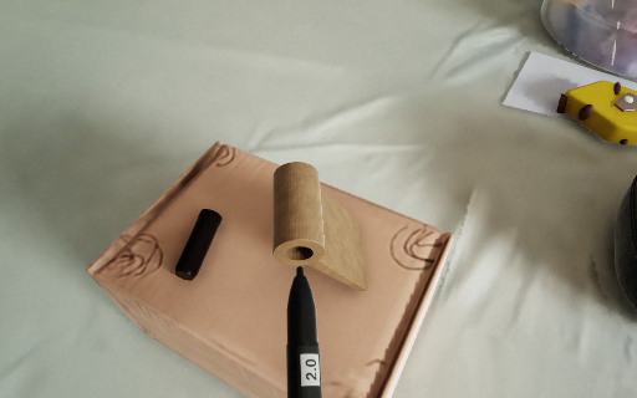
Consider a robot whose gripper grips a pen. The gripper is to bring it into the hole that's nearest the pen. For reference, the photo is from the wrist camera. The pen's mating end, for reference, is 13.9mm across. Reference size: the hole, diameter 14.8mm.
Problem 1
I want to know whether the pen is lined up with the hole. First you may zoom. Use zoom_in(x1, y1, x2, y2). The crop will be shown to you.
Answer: zoom_in(190, 178, 410, 398)
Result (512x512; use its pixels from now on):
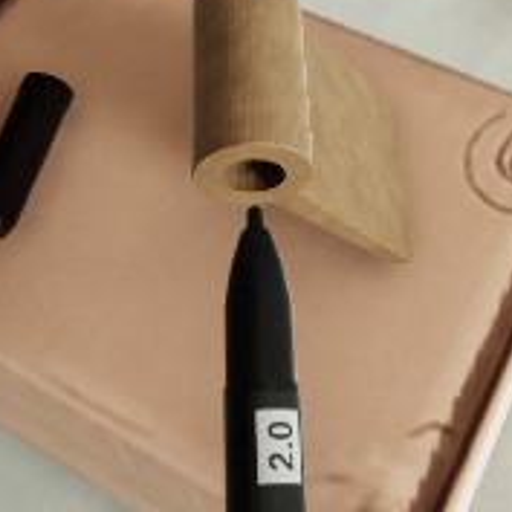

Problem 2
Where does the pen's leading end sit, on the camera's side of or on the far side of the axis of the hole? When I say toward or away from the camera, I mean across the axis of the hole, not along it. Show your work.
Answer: Leading end at (254, 203), hole at (253, 176)
Gap along the axis ≈ 11.0 mm
Pushed straight in, it lands at (252, 158)
Its miss has a component of 17.7 px towards the camera
Scale that way ≈ 2.26 px/mm
Offset = 17.7 / 2.26 = 7.8 mm
Final answer: Camera's side

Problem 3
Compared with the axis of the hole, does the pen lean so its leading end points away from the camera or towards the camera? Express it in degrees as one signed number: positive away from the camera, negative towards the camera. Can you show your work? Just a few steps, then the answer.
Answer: If it were straight, the pen would be seen about 62° from end-on
It's seen about 70° from end-on
Its back end leans 70 - 62 = 8° away from the camera, so its leading end points towards the camera
Final answer: -8

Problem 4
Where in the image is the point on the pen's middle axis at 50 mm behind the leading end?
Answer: (263, 455)

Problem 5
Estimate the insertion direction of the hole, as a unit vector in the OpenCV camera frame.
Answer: [-0.06, -0.80, 0.60]

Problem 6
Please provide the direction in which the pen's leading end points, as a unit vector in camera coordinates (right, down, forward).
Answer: [-0.06, -0.88, 0.48]

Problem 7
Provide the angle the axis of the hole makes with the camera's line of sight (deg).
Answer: 60°

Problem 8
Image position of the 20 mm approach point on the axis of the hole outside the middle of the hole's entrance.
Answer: (256, 258)

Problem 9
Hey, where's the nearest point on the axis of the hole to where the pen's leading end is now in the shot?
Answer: (254, 220)

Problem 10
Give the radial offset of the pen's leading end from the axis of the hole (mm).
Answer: 7.8 mm
